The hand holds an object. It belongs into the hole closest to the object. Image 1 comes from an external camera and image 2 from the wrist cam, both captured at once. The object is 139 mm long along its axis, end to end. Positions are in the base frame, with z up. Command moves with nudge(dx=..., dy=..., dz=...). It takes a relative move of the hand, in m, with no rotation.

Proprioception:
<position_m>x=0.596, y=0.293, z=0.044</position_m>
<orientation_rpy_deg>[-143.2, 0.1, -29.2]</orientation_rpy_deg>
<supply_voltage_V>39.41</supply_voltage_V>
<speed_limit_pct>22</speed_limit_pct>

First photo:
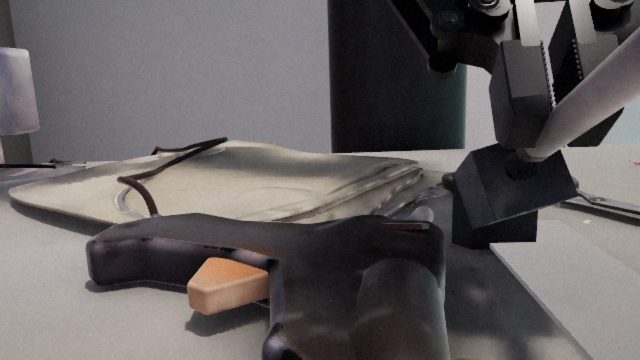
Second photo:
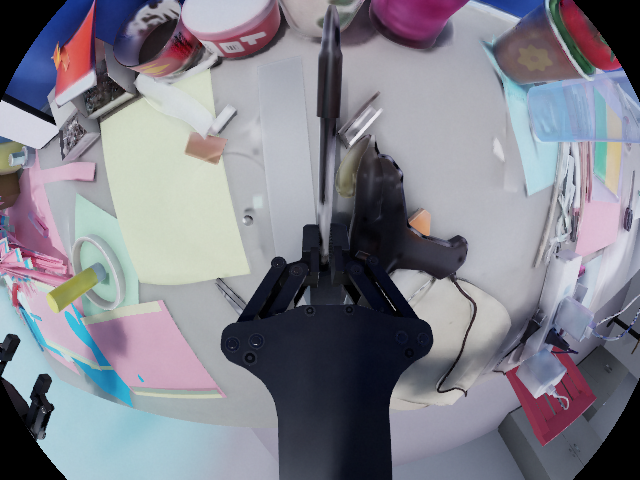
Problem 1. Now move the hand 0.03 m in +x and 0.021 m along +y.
nudge(dx=0.030, dy=0.021, dz=0.000)
